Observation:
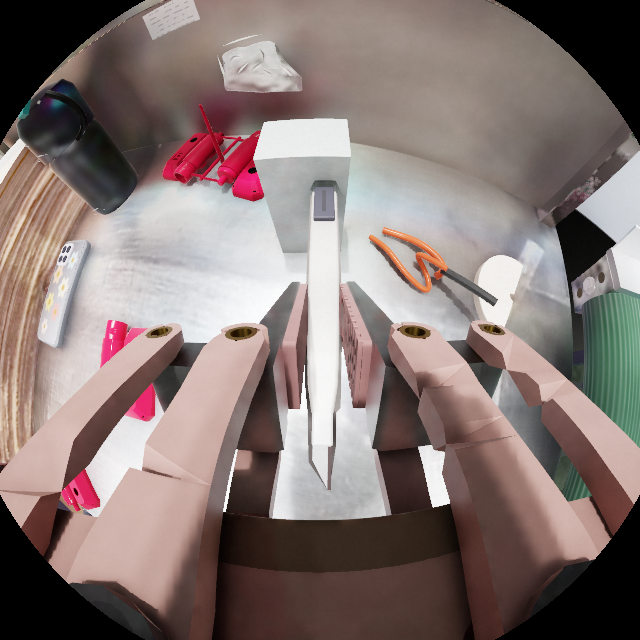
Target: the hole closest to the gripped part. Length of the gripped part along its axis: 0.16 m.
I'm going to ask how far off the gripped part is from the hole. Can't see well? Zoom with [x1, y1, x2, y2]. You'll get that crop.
[280, 160, 410, 290]
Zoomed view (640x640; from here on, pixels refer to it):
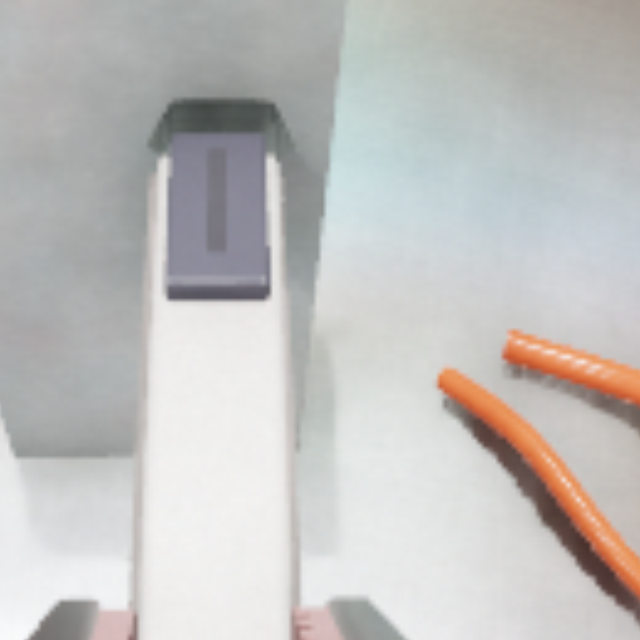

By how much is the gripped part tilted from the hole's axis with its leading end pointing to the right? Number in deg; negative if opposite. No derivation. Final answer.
0

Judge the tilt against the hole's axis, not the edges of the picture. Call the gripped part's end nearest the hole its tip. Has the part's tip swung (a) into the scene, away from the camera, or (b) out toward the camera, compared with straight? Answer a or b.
a
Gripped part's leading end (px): (215, 157)
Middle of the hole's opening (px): (220, 129)
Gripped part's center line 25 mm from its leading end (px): (214, 291)
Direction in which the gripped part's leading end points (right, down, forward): [0.01, -0.93, 0.37]
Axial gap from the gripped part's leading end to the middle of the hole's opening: 5 mm
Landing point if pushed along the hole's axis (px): (216, 131)
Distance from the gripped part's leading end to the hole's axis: 1 mm
